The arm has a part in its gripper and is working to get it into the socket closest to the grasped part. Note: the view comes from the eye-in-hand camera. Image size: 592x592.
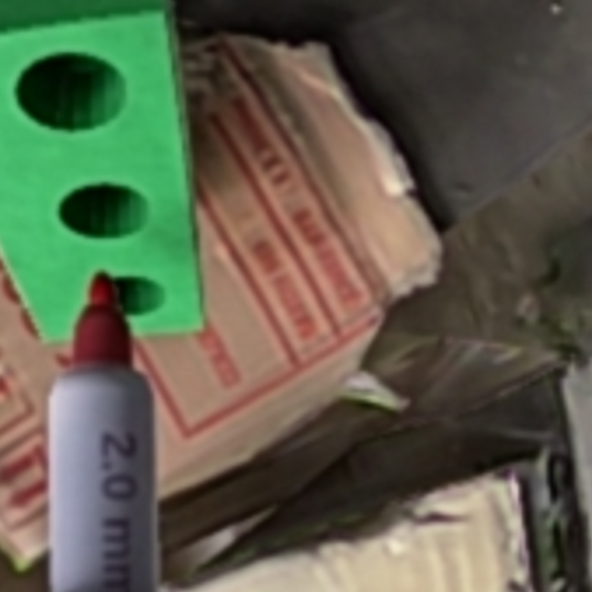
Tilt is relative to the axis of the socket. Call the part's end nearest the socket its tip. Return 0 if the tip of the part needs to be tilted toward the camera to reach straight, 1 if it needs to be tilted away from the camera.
1
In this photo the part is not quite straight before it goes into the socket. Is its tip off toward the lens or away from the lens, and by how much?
Toward the lens, 15.3°
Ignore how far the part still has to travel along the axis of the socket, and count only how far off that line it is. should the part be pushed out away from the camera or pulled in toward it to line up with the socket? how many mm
pulled in toward the camera, 2 mm
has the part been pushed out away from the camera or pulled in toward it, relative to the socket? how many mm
pushed out away from the camera, 2 mm
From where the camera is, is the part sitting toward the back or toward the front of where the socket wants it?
back
